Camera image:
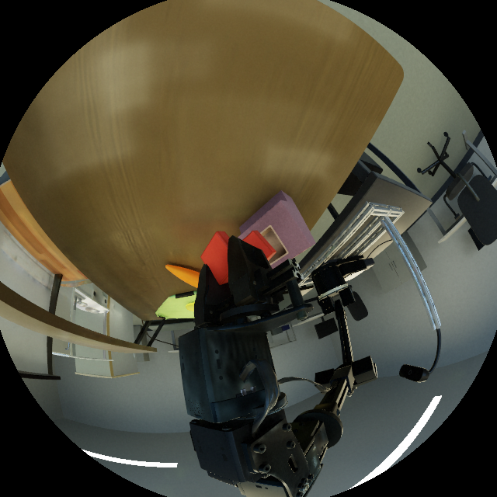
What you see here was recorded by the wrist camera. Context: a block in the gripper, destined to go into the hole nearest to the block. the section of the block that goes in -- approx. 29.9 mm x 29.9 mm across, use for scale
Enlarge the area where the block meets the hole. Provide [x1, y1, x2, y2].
[180, 180, 310, 310]
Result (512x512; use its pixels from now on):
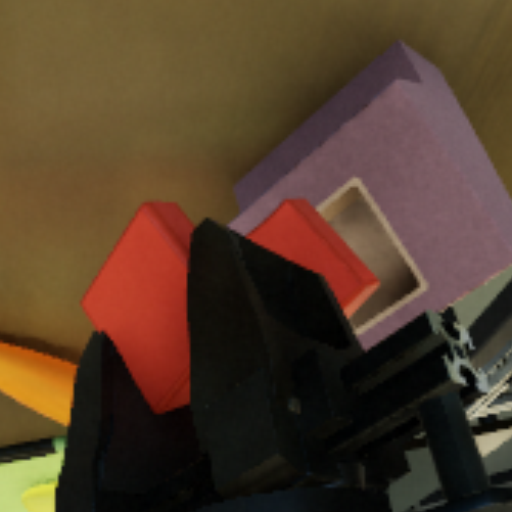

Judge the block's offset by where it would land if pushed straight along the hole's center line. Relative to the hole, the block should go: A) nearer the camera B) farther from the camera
B

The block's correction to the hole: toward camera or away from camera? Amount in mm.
Away from camera, 3.7 mm.

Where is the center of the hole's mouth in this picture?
(344, 266)

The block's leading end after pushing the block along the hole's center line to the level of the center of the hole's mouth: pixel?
(355, 263)

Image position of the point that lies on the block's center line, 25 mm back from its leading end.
(250, 291)

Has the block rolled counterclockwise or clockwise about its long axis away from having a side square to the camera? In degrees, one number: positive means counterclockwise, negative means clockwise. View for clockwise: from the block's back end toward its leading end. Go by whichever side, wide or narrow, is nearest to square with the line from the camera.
+33

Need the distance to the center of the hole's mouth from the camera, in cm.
20.6 cm

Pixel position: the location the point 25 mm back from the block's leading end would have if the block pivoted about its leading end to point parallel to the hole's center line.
(252, 297)

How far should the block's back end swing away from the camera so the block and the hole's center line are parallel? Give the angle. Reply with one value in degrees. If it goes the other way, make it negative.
0

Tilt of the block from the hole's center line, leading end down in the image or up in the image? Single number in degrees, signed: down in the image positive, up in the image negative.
+3

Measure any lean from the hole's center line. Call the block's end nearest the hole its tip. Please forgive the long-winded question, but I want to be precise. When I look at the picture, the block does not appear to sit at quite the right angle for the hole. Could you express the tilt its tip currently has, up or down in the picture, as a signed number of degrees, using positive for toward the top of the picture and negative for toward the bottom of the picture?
-3°

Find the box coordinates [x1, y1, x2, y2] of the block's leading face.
[242, 195, 383, 360]

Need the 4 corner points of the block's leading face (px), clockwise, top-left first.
(306, 195), (383, 282), (310, 360), (242, 276)

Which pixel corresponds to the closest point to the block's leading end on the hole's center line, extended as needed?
(296, 281)

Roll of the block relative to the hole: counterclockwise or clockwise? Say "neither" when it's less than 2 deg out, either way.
counterclockwise

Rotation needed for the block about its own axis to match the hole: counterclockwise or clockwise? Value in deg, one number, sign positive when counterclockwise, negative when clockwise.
-12
